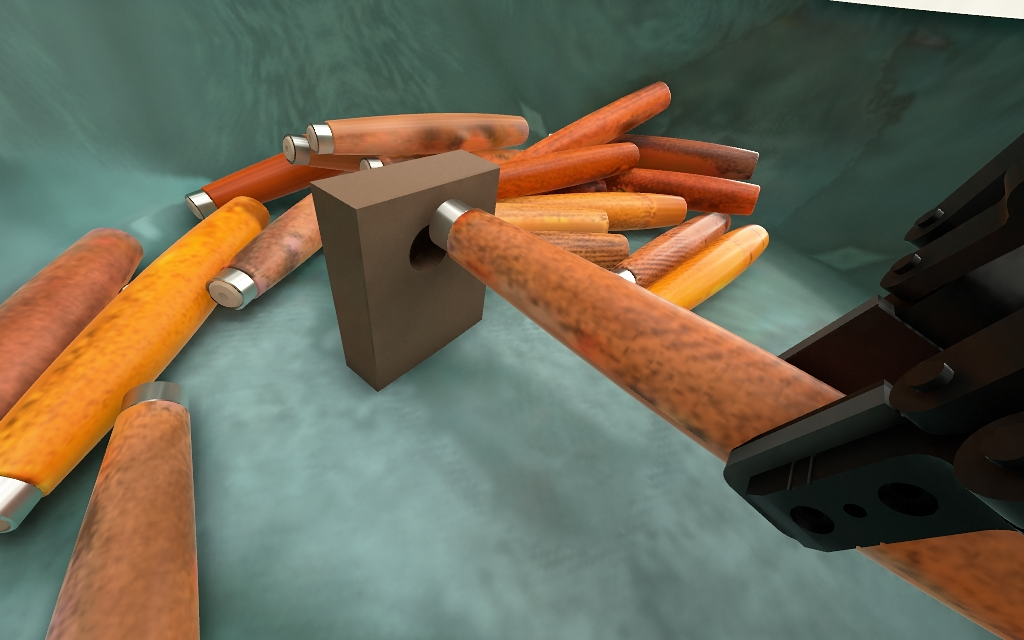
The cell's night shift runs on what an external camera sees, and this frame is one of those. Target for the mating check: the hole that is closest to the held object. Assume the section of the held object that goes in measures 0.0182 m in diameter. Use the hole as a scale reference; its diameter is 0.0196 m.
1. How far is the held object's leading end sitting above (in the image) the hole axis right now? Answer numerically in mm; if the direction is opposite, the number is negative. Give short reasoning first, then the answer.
Leading end at (444, 220), hole at (430, 248)
Gap along the axis ≈ 1.8 mm
Pushed straight in, it lands at (440, 218)
Its miss has a component of 31.3 px up in the image
Scale that way ≈ 2.77 px/mm
Offset = 31.3 / 2.77 = 11.3 mm
=> 11.3
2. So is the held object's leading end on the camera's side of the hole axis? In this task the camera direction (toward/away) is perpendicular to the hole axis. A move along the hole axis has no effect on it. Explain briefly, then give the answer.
Leading end at (444, 220), hole at (430, 248)
Gap along the axis ≈ 1.8 mm
Pushed straight in, it lands at (440, 218)
Its miss has a component of 4.5 px towards the camera
Scale that way ≈ 1.81 px/mm
Offset = 4.5 / 1.81 = 2.5 mm
=> yes
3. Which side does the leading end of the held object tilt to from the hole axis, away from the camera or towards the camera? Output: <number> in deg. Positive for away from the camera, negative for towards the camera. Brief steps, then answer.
If it were straight, the held object would be seen about 51° from end-on
It's seen about 53° from end-on
Its back end leans 53 - 51 = 2° away from the camera, so its leading end points towards the camera
=> -2
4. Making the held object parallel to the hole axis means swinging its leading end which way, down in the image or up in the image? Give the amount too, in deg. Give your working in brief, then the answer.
Leading end at (444, 220)
50 mm back along its center line: (558, 291)
If it were straight, that would be at (561, 282)
The difference has a component of 9.0 px down in the image
At about 3.27 px/mm, that's 9.0 / 3.27 = 2.8 mm
Its back end leans asin(2.8 / 50) = 3° that way, so its leading end points up in the image
=> 3° down
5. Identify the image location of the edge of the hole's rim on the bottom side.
(417, 272)
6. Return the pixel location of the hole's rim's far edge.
(444, 255)
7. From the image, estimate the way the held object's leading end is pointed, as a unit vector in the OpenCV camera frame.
[-0.77, -0.53, 0.35]
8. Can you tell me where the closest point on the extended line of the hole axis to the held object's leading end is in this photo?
(433, 250)
